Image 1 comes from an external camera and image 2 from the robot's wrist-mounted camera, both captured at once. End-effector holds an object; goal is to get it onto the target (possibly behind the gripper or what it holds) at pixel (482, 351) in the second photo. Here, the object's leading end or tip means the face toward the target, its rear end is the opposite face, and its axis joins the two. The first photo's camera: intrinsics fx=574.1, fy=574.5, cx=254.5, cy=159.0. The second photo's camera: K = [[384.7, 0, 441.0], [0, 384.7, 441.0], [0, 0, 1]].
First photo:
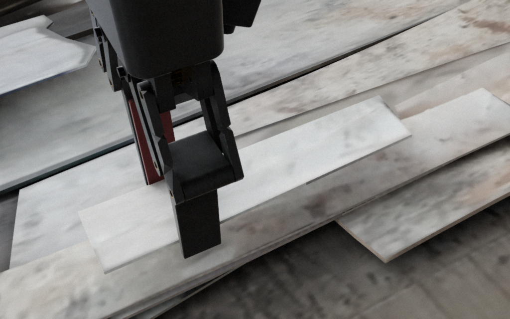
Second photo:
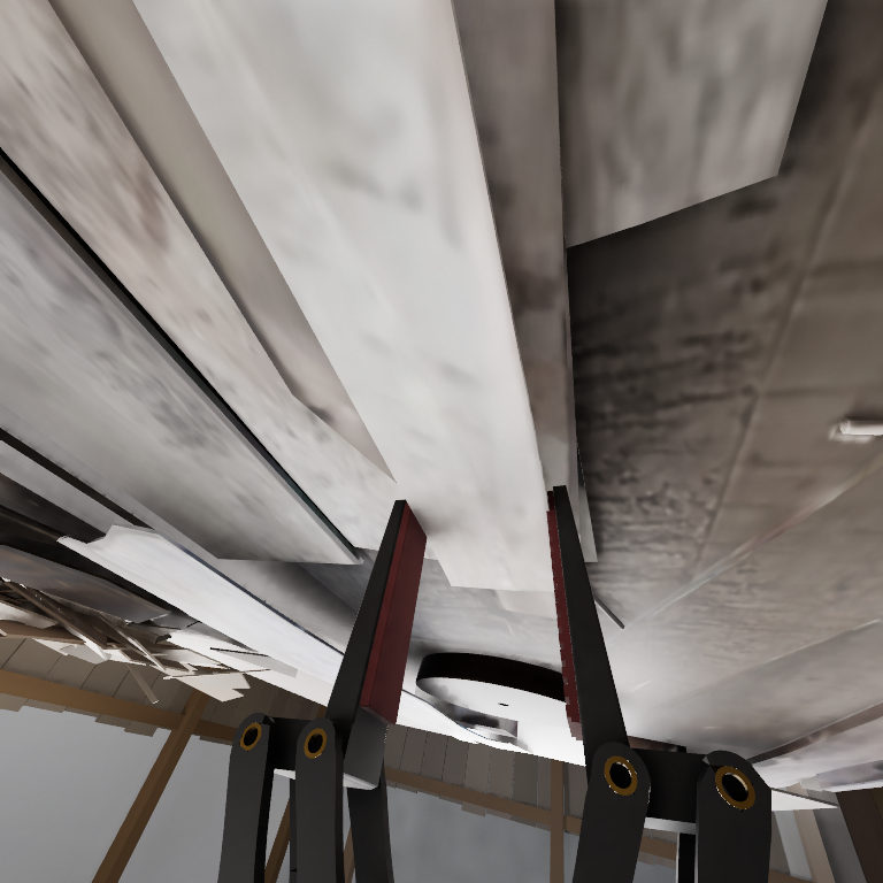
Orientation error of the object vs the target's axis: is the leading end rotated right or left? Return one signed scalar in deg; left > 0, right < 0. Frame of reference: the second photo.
-1
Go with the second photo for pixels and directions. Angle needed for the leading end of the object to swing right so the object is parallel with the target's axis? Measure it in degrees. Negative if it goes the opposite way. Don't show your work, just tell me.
-1
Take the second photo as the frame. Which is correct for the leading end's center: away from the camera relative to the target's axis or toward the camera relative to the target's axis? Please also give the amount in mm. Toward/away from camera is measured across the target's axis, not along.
away, 9.2 mm
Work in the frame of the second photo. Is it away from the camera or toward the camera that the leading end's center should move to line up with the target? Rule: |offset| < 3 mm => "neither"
toward
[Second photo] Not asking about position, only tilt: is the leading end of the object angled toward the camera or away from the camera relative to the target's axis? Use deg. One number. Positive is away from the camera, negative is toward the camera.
1
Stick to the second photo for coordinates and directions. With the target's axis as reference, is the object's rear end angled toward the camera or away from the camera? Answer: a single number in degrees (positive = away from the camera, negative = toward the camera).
-1
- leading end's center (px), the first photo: (263, 171)
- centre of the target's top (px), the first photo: (281, 202)
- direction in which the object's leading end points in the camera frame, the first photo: [0.11, 0.75, 0.65]
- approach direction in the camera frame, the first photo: [0.13, 0.74, 0.66]
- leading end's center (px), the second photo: (442, 414)
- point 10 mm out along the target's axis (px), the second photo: (477, 370)
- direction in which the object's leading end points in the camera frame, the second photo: [0.21, -0.72, 0.66]
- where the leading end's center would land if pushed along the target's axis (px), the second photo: (455, 368)
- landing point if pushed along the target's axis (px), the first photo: (267, 196)
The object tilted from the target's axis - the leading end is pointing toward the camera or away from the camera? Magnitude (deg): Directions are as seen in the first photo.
toward, 1 degree
